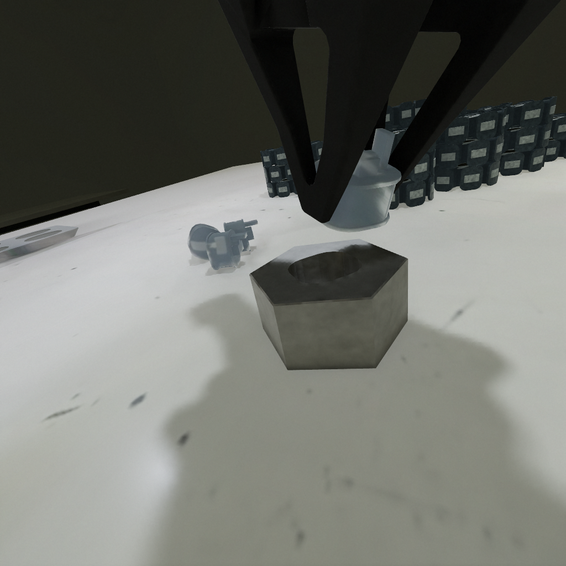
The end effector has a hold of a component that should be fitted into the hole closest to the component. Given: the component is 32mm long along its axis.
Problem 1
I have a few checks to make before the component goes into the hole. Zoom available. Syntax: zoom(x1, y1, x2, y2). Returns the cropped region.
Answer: zoom(200, 130, 430, 360)
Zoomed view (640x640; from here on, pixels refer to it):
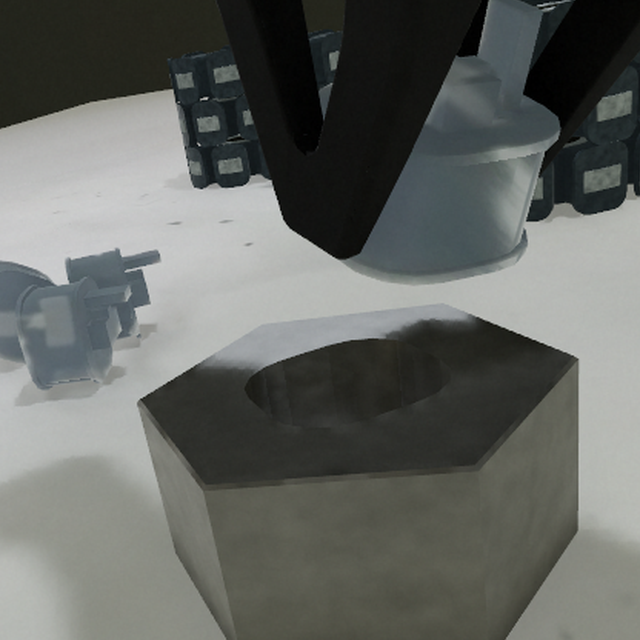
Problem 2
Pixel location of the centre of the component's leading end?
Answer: (413, 230)
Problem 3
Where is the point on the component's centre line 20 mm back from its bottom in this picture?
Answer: (436, 103)
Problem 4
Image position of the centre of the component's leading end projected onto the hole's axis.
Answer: (326, 241)
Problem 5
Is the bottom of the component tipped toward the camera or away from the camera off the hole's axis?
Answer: Away
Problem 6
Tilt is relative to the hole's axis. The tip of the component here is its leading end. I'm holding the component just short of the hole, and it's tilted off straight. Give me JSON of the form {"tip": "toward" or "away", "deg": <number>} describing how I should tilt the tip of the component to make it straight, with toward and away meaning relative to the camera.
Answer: {"tip": "toward", "deg": 14}
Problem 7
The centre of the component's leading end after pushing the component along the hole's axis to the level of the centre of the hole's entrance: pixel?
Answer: (425, 373)
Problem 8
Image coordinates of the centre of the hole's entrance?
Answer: (344, 378)
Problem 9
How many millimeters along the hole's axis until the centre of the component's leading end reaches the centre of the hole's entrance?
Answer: 24.8 mm
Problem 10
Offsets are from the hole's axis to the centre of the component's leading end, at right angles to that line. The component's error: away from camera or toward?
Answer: Toward the camera.
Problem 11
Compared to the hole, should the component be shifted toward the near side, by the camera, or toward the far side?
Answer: Toward the far side, 1.6 mm.
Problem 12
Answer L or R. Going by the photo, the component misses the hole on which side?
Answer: R
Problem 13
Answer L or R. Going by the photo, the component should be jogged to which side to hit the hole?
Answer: L
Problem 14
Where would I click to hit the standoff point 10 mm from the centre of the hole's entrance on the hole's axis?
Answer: (337, 325)
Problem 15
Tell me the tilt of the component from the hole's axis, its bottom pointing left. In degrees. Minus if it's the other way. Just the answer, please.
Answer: 13
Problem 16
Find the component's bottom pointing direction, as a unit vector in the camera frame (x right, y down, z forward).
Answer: [-0.02, 0.75, 0.66]
